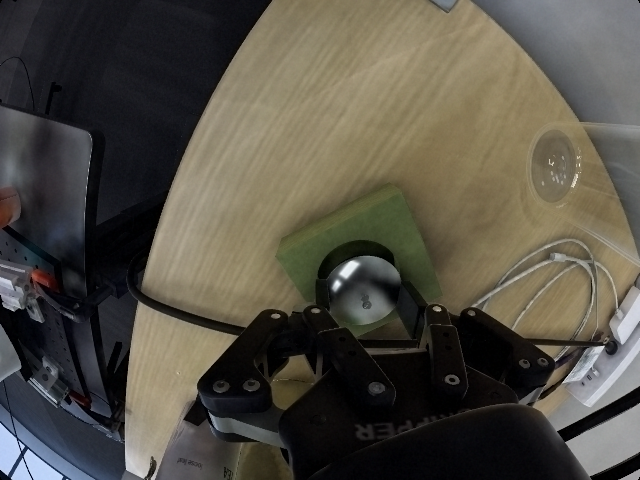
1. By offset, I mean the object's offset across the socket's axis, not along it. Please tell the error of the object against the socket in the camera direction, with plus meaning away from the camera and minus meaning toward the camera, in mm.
+4.8 mm
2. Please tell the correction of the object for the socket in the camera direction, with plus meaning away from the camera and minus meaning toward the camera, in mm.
-4.8 mm
